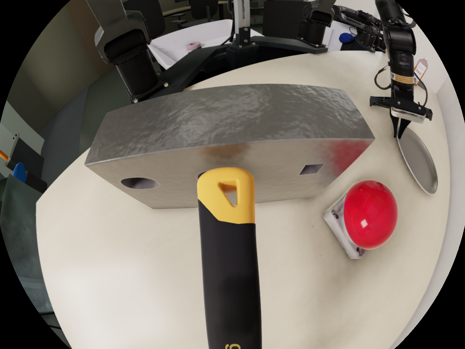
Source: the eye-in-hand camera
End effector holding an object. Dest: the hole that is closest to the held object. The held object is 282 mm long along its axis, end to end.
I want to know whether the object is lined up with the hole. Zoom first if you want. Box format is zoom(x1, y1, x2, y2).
zoom(90, 59, 380, 349)
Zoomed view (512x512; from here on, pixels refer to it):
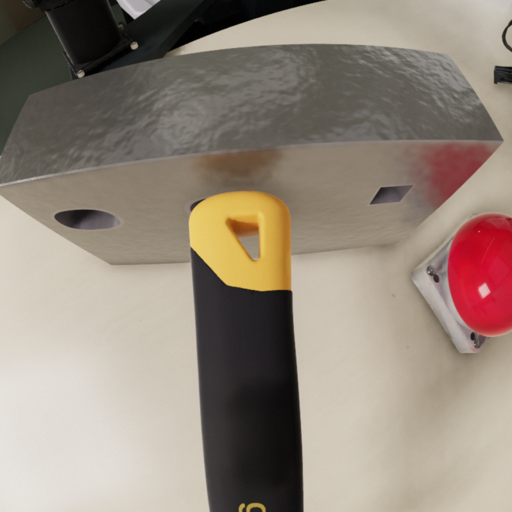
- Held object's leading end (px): (238, 200)
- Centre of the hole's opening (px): (231, 208)
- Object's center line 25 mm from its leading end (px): (242, 267)
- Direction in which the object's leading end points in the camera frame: [-0.07, -0.90, 0.43]
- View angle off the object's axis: 64°
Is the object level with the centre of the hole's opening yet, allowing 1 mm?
No
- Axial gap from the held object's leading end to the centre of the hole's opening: 6.8 mm
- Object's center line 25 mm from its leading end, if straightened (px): (242, 267)
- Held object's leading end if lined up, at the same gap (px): (232, 222)
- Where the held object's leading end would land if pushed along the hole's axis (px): (237, 184)
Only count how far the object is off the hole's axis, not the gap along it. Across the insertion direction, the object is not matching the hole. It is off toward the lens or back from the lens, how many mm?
Toward the lens, 20.8 mm.
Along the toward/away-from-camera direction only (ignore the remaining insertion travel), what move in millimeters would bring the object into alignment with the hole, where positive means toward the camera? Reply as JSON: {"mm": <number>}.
{"mm": -20.8}
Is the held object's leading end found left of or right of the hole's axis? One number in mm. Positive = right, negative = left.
2.8
